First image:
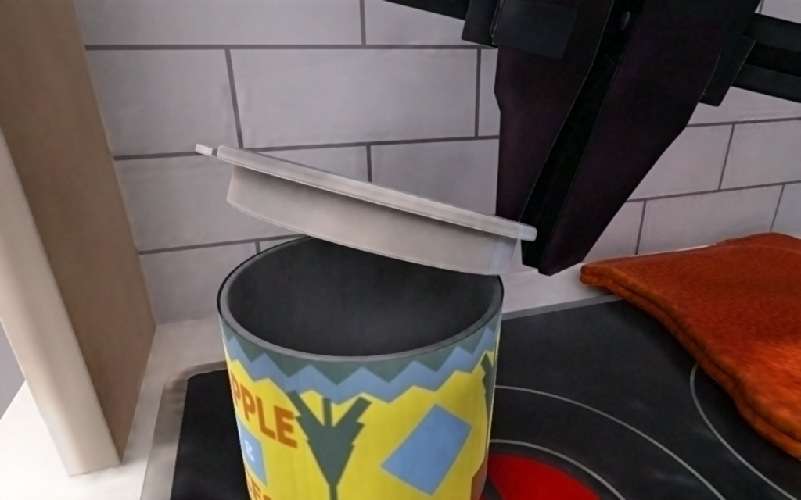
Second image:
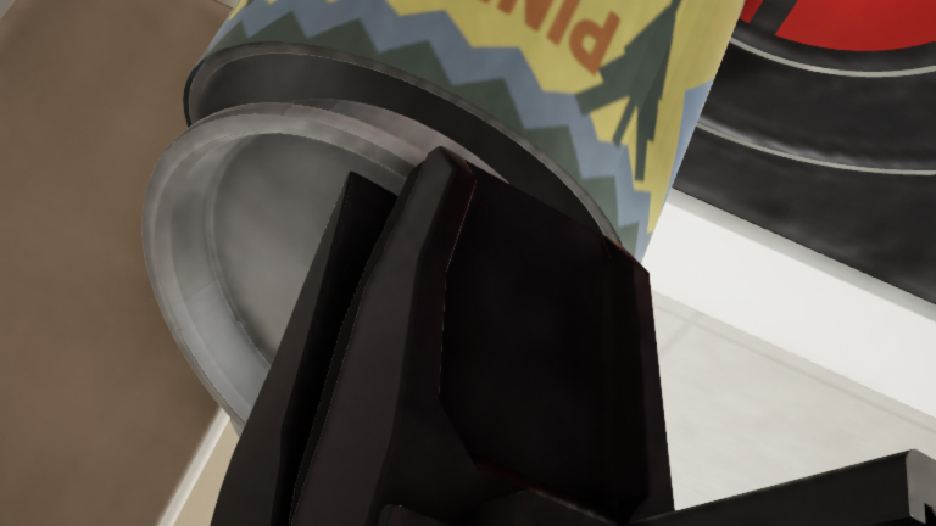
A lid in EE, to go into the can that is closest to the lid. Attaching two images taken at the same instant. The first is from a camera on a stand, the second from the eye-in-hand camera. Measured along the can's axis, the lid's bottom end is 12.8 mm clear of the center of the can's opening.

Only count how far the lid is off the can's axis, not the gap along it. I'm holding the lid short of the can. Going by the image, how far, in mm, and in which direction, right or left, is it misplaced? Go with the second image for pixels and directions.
4.9 mm, right
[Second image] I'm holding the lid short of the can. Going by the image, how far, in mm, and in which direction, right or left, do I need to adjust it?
4.9 mm, left
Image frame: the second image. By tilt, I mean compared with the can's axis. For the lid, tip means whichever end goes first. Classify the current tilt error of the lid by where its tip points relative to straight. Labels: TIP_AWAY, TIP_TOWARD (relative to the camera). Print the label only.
TIP_AWAY
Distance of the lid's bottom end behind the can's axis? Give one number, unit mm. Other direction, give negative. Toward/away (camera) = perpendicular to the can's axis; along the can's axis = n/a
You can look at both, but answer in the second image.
-1.4
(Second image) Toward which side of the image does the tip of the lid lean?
Right
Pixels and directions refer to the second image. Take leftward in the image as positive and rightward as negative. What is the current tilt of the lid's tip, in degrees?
-13°
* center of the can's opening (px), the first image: (363, 279)
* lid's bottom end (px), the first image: (370, 234)
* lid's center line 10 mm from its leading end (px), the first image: (382, 187)
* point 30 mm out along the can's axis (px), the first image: (358, 147)
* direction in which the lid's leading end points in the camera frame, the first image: [-0.26, 0.96, 0.11]
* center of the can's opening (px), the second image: (400, 210)
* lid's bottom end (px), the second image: (395, 306)
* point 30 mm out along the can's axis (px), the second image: (296, 411)
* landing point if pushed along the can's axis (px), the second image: (436, 223)
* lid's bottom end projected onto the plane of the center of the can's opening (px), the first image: (372, 288)
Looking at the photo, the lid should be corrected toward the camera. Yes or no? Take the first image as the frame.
No
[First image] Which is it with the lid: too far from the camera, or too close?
Too close to the camera, 4.7 mm.
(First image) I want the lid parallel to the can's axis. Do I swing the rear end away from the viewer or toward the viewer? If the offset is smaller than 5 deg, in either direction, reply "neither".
toward
